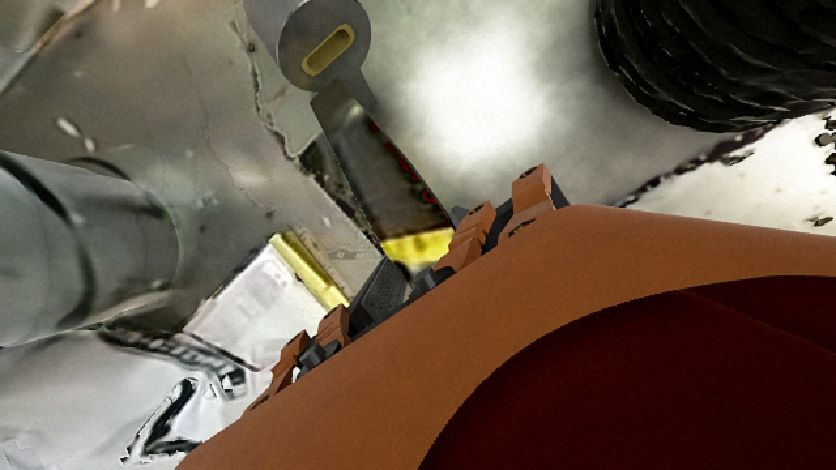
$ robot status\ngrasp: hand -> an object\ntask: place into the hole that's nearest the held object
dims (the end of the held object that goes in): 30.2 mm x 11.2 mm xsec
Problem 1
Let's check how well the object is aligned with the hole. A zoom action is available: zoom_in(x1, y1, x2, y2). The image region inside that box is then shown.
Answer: zoom_in(250, 0, 500, 250)
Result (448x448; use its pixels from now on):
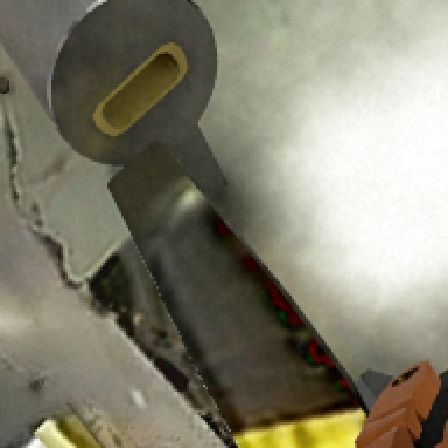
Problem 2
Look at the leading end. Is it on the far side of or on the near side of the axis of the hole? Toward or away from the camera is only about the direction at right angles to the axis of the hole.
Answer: Far side
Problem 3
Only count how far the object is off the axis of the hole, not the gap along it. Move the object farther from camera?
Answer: No
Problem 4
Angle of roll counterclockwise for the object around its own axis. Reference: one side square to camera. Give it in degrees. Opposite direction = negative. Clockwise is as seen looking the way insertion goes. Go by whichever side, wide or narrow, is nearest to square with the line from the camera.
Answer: 10
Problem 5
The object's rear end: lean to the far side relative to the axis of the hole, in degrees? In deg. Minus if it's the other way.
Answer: -6
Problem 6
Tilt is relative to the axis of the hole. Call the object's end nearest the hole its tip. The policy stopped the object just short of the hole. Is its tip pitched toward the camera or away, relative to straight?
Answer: Its tip is pitched away from the camera.
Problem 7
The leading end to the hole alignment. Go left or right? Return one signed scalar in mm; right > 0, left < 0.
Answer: 16.1
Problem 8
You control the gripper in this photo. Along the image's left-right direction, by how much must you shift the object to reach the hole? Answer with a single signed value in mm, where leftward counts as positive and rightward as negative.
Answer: -16.1 mm
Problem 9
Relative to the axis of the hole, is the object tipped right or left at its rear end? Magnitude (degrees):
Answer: Left, 1°
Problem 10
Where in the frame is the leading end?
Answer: (138,168)
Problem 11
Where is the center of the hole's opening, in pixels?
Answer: (141,92)
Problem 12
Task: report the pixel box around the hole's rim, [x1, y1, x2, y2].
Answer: [101, 52, 179, 128]
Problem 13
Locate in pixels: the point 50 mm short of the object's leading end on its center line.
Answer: (205,273)
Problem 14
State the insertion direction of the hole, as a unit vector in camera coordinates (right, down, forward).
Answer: [-0.55, -0.83, 0.03]
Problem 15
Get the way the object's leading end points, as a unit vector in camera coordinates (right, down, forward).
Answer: [-0.54, -0.83, 0.13]
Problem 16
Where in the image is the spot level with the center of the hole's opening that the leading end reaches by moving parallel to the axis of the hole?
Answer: (121,142)
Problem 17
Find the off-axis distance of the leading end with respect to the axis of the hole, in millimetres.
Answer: 20.5 mm
